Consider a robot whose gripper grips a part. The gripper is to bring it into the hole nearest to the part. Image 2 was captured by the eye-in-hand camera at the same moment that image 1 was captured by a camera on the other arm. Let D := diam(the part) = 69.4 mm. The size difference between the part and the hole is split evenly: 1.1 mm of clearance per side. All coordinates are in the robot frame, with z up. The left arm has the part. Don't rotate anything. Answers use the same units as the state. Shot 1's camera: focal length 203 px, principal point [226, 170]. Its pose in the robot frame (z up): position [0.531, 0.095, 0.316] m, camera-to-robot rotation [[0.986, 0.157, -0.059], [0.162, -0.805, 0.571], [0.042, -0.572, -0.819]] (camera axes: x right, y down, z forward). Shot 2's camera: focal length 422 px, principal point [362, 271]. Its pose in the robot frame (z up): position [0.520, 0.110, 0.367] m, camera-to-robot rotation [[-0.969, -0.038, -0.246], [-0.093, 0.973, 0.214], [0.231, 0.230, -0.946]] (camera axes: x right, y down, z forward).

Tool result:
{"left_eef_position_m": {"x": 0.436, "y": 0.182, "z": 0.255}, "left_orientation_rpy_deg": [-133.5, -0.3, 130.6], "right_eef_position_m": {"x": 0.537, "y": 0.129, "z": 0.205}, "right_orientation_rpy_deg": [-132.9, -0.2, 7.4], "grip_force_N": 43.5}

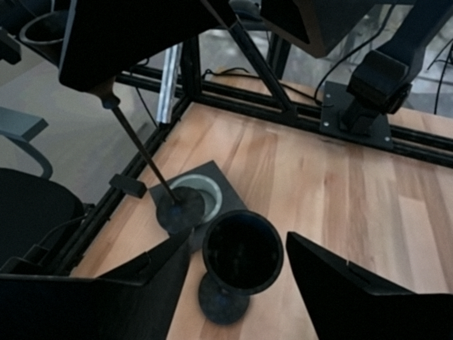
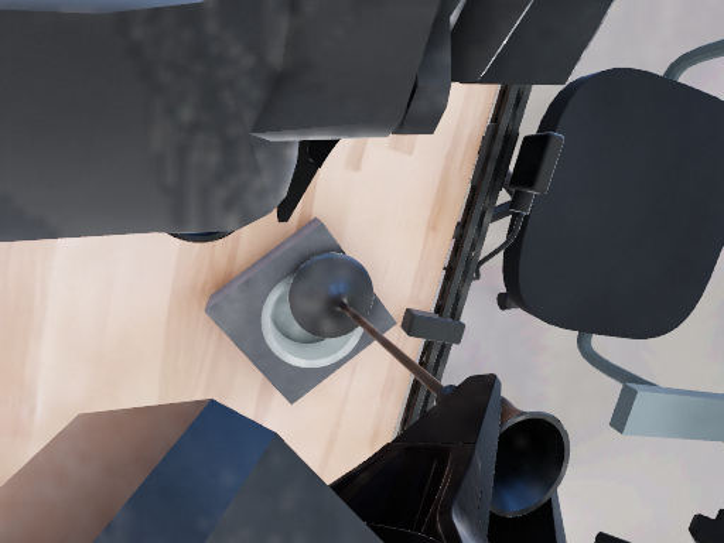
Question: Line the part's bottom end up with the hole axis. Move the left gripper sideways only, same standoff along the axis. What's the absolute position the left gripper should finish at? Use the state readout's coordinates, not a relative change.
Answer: {"x": 0.447, "y": 0.204, "z": 0.255}

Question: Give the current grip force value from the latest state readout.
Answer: 43.5 N
